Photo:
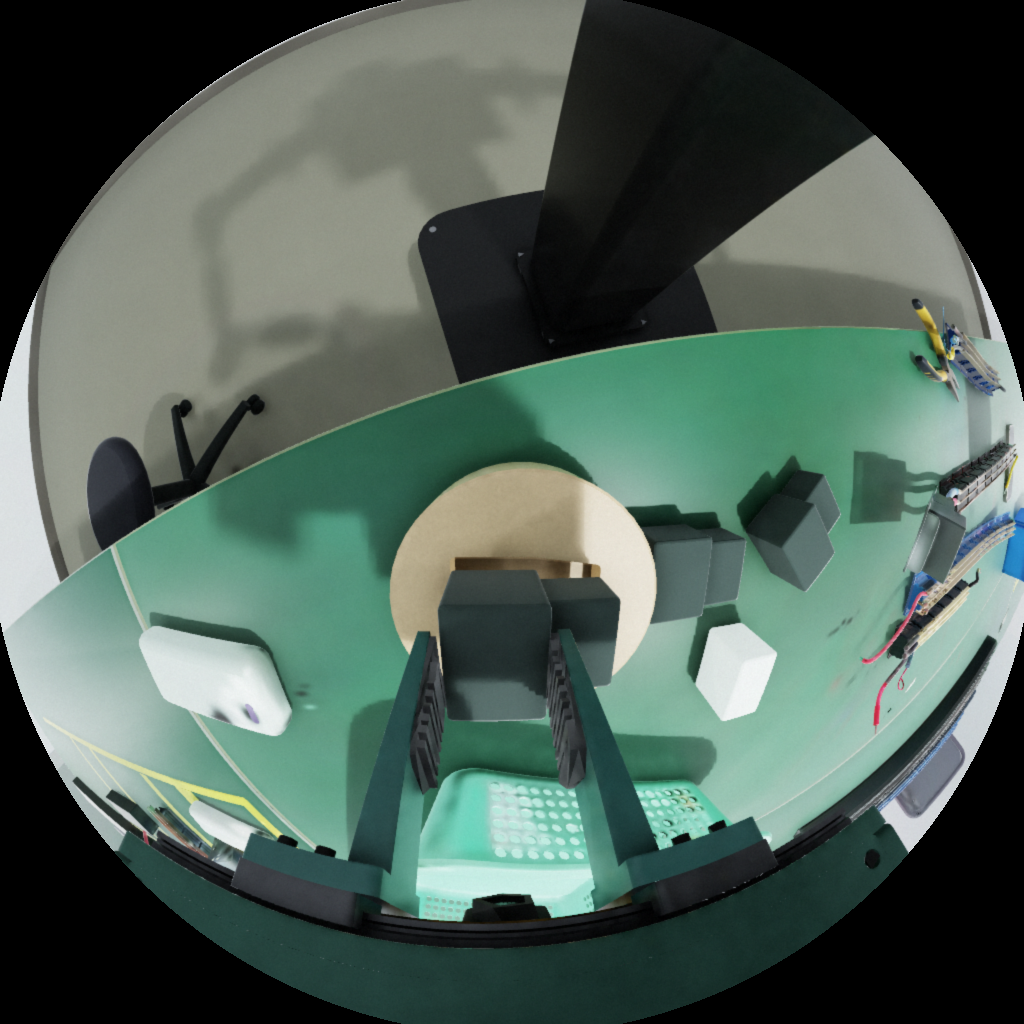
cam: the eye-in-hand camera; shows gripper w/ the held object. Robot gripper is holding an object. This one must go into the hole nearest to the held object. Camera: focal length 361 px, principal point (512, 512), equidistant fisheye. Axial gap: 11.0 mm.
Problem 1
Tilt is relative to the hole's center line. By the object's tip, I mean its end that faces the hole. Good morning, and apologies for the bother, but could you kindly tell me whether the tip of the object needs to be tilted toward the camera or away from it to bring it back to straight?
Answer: Toward

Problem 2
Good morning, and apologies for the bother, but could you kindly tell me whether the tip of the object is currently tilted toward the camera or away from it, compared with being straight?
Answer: Away

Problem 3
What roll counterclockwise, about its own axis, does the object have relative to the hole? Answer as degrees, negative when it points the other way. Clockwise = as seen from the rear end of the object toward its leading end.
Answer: 0

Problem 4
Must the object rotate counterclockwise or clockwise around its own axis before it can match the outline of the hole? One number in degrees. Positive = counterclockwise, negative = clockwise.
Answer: 0

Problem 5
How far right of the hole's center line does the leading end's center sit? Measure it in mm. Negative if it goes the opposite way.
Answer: -0.4

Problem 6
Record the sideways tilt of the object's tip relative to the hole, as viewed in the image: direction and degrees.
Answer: Left, 2°

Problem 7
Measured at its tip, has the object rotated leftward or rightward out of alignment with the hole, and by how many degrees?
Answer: Leftward, 2°
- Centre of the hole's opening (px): (526, 609)
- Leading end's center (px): (527, 620)
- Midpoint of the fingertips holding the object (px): (494, 660)
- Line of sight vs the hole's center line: 28 degrees
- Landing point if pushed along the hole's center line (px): (525, 608)
